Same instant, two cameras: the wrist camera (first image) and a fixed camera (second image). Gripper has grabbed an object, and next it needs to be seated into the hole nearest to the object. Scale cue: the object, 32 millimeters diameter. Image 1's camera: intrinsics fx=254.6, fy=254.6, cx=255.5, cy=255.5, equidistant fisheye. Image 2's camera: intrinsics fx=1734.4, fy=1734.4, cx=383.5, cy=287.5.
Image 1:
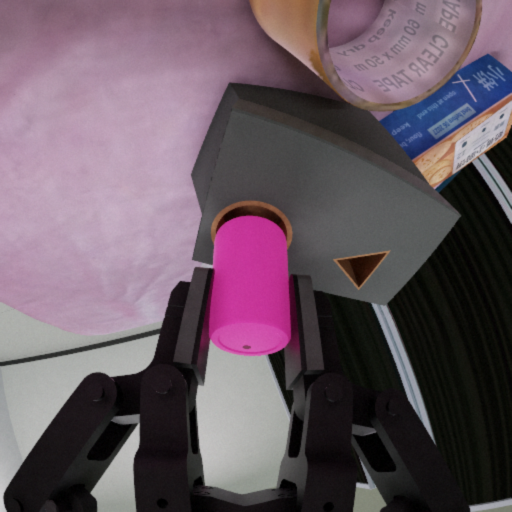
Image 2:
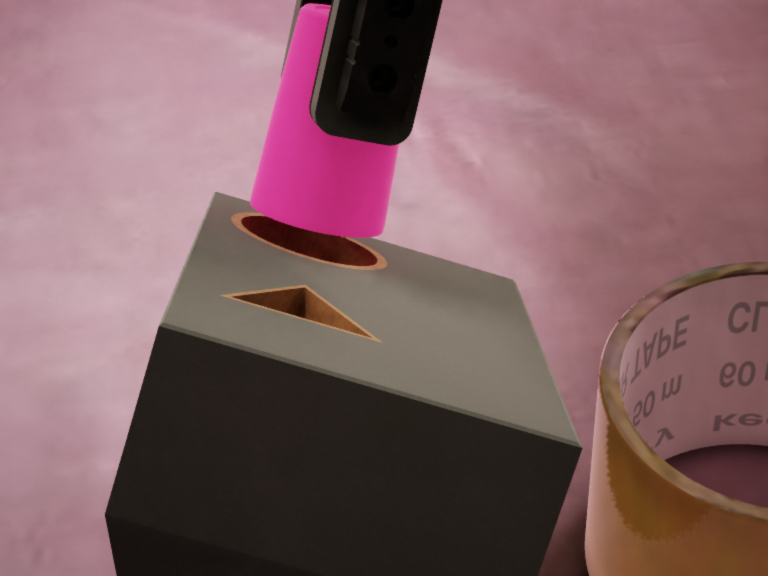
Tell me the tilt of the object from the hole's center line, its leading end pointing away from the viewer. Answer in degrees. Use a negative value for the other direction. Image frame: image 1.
-5
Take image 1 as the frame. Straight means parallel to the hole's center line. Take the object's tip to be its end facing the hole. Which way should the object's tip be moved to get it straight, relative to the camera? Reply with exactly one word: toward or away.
away
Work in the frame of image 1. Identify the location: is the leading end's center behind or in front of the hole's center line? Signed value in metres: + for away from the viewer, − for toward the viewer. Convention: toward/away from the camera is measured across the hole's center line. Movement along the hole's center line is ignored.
0.0000
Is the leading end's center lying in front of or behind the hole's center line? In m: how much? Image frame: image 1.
0.0000 m
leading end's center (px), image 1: (250, 244)
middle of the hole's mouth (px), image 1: (251, 236)
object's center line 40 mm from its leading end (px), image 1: (247, 323)
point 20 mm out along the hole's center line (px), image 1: (250, 265)
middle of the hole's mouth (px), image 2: (309, 240)
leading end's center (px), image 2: (316, 216)
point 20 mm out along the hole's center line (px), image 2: (334, 158)
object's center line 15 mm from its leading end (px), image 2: (330, 153)
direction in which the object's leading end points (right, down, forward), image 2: [-0.22, 0.94, 0.25]
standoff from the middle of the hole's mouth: 0.0060 m
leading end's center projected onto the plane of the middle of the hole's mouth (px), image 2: (309, 240)
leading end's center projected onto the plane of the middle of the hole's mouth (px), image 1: (251, 236)
